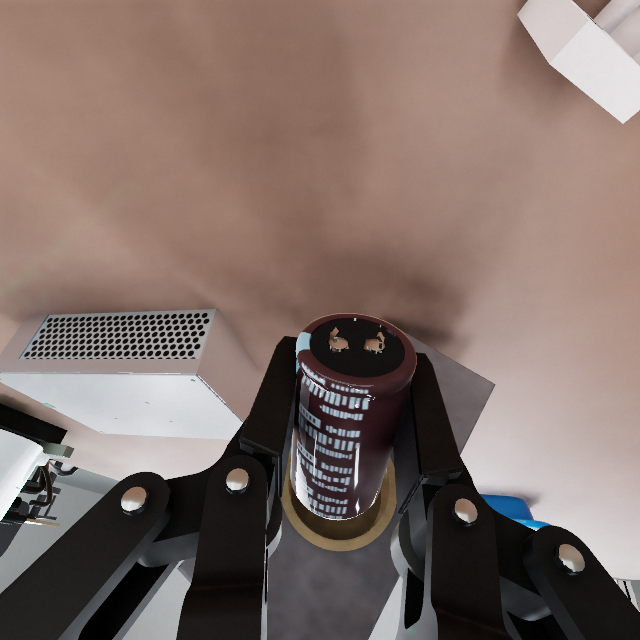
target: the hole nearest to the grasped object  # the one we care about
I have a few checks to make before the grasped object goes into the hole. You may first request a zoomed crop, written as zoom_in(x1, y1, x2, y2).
zoom_in(200, 320, 510, 630)
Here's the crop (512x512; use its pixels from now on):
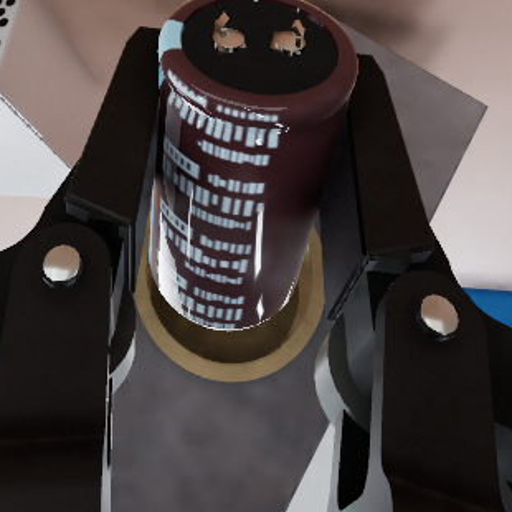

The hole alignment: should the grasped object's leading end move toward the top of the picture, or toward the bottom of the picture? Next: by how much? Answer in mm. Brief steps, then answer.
Leading end at (223, 257), hole at (229, 266)
Gap along the axis ≈ 8.4 mm
Pushed straight in, it lands at (221, 266)
Its miss has a component of 0.4 px toward the top of the picture
Scale that way ≈ 4.65 px/mm
Offset = 0.4 / 4.65 = 0.1 mm
=> down, 0.1 mm

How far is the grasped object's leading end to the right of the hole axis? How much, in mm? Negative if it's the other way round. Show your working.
Leading end at (223, 257), hole at (229, 266)
Gap along the axis ≈ 8.4 mm
Pushed straight in, it lands at (221, 266)
Its miss has a component of 7.8 px to the left
Scale that way ≈ 4.32 px/mm
Offset = 7.8 / 4.32 = 1.8 mm
=> -1.8

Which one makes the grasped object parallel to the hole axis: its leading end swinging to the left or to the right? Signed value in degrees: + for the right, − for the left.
3

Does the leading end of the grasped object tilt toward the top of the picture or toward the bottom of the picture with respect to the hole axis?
down
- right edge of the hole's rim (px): (312, 266)
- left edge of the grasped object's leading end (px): (149, 255)
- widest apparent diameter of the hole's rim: 181 px
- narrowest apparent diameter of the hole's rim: 166 px
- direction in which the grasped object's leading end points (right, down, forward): [-0.07, 0.83, 0.56]
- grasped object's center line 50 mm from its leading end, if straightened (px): (239, 183)
